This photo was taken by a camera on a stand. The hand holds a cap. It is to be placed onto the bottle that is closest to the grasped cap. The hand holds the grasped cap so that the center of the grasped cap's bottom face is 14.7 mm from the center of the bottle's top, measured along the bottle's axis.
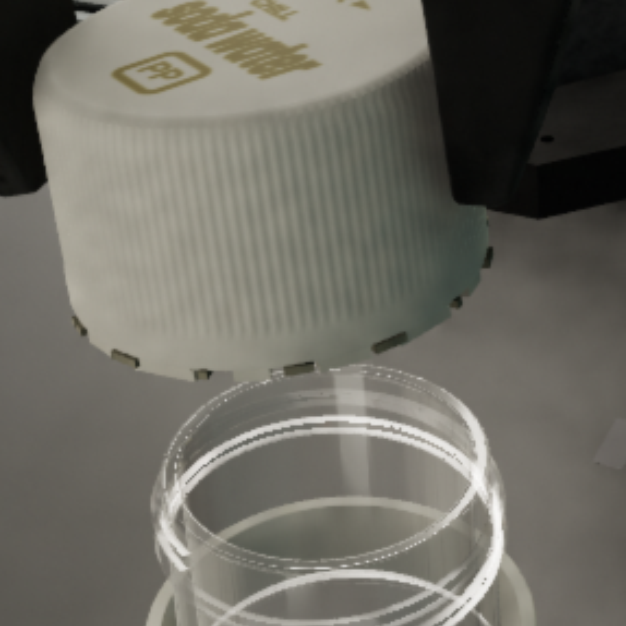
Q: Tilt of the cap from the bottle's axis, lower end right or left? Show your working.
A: Lower end at [280, 269]
10 mm back along its center line: [261, 143]
If it were straight, that would be at [268, 147]
The difference has a component of 7.3 px left
At about 14.33 px/mm, that's 7.3 / 14.33 = 0.5 mm
Its top leans asin(0.5 / 10) = 3° that way, so its lower end points right
Final answer: right
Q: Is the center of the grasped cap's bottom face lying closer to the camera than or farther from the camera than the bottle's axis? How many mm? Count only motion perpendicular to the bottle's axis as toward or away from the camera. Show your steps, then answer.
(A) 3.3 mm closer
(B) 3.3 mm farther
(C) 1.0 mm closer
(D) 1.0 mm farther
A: Lower end at [280, 269], bottle at [324, 459]
Gap along the axis ≈ 14.7 mm
Pushed straight on, it lands at [296, 434]
Its miss has a component of 27.1 px farther from the camera
Scale that way ≈ 8.33 px/mm
Offset = 27.1 / 8.33 = 3.3 mm
Final answer: B
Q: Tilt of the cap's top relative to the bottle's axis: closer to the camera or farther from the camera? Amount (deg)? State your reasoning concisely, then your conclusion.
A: If it were straight, the cap would be seen about 58° from end-on
It's seen about 62° from end-on
Its top leans 62 - 58 = 4° farther from the camera, so its lower end points closer to the camera
Final answer: farther, 4°
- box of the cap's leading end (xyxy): [71, 173, 493, 384]
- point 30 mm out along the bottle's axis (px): [291, 99]
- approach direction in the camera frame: [0.07, 0.89, 0.44]
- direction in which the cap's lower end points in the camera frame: [0.13, 0.92, 0.37]
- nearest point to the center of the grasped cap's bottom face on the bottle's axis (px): [309, 291]
